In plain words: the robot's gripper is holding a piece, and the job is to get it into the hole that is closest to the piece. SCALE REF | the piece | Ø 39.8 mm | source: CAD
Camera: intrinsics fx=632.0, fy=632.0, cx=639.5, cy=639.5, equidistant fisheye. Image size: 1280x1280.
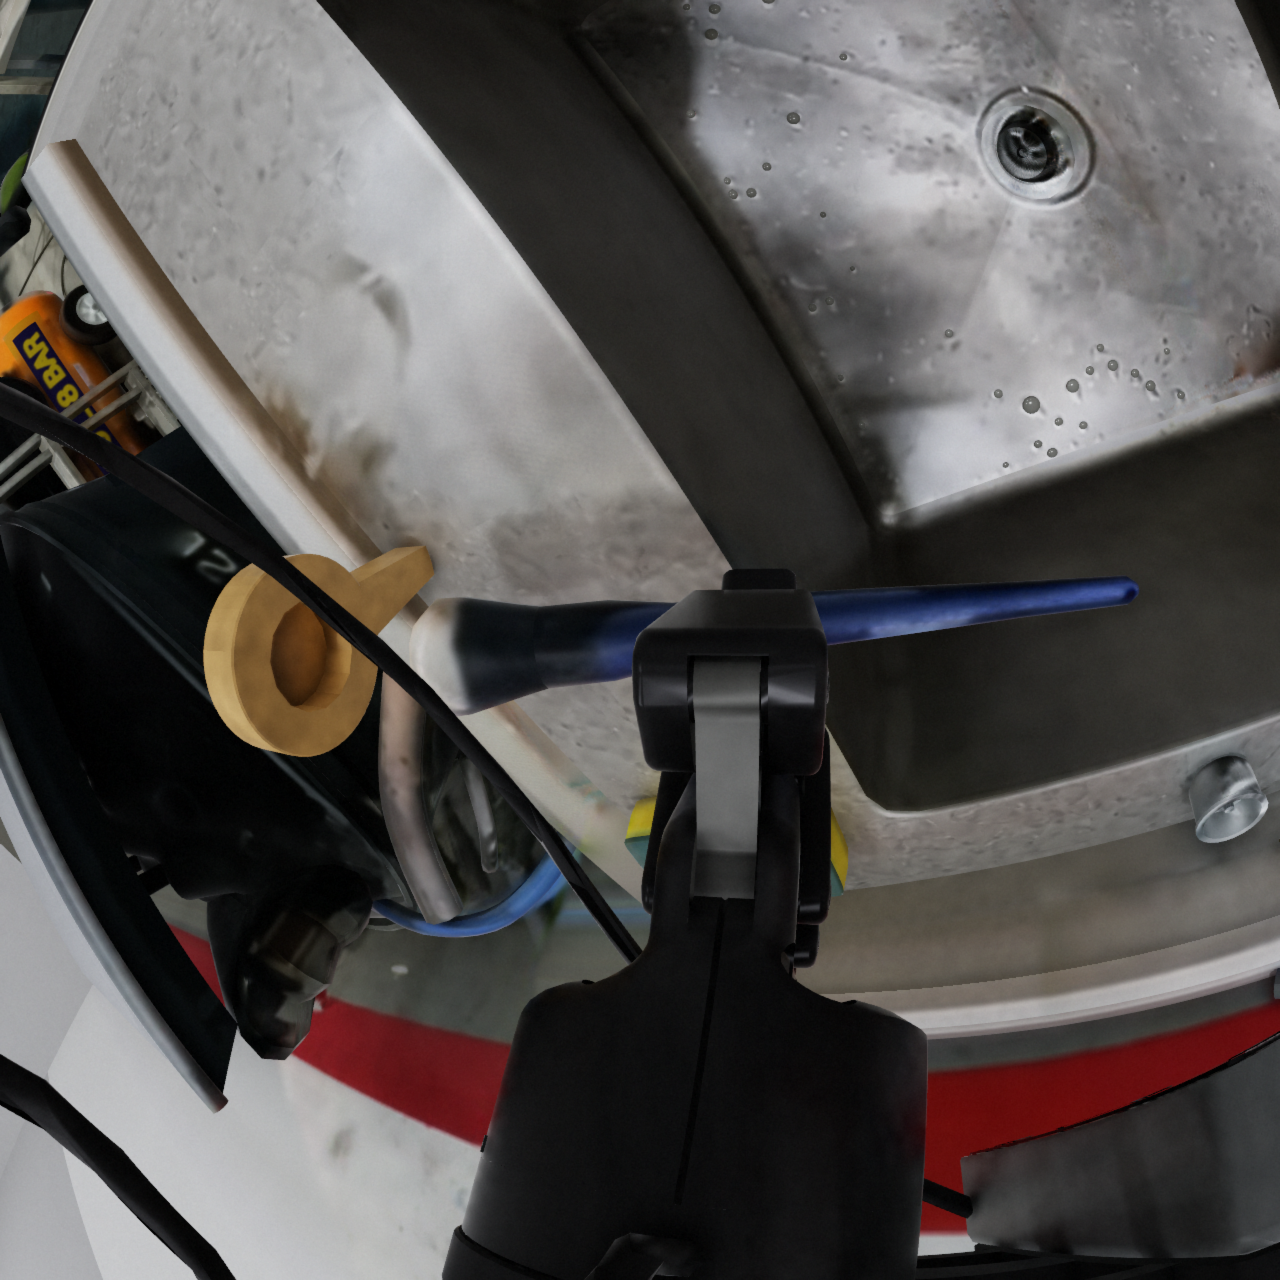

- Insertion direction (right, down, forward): [-0.94, -0.02, 0.33]
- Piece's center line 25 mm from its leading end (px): (498, 652)
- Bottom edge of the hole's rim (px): (311, 712)

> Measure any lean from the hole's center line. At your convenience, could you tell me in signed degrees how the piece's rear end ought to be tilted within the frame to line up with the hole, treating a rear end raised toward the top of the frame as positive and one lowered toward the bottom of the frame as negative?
-7°

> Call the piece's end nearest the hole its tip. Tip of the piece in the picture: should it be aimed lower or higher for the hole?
higher
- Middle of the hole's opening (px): (313, 655)
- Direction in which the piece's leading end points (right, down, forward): [-0.99, 0.10, 0.14]

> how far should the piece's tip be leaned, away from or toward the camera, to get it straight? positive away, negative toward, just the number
+11°

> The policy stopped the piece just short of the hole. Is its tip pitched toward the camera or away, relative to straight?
Its tip is pitched toward the camera.
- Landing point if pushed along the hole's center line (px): (336, 654)
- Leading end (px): (430, 658)
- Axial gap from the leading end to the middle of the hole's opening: 46.5 mm

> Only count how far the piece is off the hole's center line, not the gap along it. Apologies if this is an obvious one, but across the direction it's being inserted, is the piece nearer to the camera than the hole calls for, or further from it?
further
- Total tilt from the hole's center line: 13°
